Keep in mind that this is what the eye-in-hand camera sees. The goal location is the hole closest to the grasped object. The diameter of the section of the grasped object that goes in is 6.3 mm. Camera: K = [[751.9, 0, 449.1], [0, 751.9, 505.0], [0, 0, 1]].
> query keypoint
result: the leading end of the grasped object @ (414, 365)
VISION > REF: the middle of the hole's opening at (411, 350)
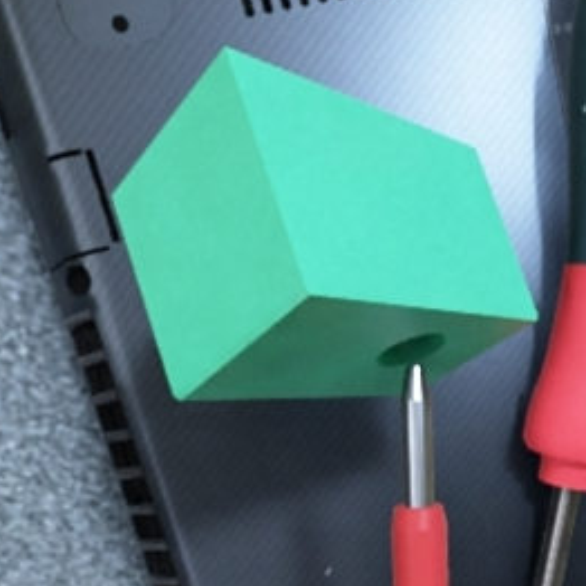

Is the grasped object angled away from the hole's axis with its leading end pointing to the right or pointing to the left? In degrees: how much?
Right, 18 degrees
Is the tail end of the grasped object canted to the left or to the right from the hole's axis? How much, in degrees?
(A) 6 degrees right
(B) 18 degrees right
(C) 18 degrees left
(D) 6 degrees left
C
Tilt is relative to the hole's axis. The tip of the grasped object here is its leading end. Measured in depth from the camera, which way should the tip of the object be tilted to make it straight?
Away from the camera
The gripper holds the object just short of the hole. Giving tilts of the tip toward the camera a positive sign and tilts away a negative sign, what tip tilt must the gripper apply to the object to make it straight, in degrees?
-16°
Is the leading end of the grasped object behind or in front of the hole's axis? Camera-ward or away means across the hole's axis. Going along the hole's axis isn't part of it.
Behind
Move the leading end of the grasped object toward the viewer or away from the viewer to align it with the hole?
Toward
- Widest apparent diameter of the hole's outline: 75 px
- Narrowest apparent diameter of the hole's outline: 24 px
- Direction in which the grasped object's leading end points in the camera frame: [-0.02, -0.99, -0.17]
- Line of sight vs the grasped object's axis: 89 degrees
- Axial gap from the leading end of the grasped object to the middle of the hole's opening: 0.6 mm
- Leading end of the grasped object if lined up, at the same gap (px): (413, 355)
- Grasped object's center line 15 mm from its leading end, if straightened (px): (456, 486)
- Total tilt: 24 degrees
